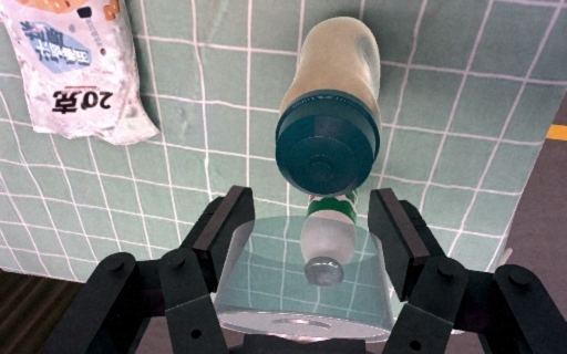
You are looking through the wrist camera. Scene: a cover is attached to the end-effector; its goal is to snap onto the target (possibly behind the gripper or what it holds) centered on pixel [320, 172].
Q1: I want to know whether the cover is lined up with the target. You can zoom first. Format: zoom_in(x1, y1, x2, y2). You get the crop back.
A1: zoom_in(130, 104, 380, 354)
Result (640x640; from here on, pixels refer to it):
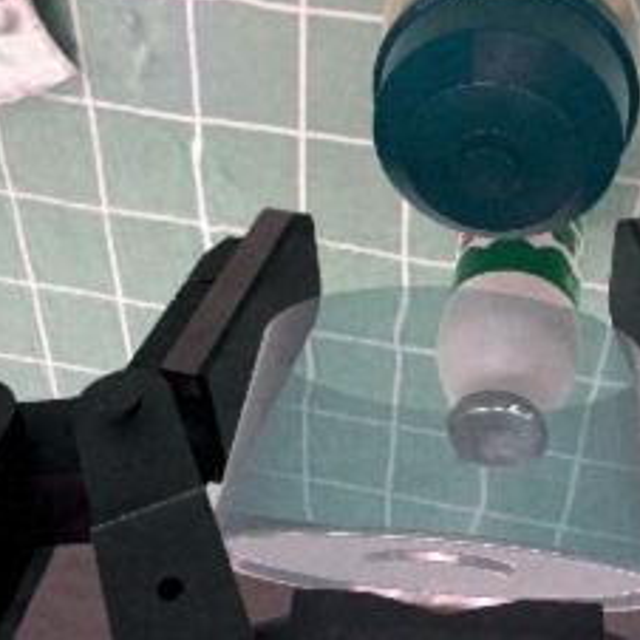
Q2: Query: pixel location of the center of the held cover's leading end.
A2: [451, 359]
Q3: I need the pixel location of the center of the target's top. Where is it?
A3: [488, 176]
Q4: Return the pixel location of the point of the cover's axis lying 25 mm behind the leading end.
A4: [438, 567]
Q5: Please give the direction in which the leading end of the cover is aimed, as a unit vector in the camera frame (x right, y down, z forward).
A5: [0.09, -0.88, 0.47]
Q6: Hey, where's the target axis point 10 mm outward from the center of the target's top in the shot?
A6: [481, 213]
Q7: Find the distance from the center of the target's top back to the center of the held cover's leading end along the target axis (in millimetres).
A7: 43.0 mm
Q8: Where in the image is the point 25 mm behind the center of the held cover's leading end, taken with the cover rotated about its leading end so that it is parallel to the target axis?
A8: [419, 527]
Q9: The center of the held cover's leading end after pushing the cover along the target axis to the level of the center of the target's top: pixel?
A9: [487, 167]
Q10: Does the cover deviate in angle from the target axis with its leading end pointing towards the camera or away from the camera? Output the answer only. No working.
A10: Towards
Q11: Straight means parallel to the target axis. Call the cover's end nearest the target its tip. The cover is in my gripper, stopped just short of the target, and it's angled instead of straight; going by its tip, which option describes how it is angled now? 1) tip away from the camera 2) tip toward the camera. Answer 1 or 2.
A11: 2
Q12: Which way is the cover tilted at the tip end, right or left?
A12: Left
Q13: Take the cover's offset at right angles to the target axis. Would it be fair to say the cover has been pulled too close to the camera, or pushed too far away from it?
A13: pulled
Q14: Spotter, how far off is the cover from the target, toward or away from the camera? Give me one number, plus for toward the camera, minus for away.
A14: +1.6 mm
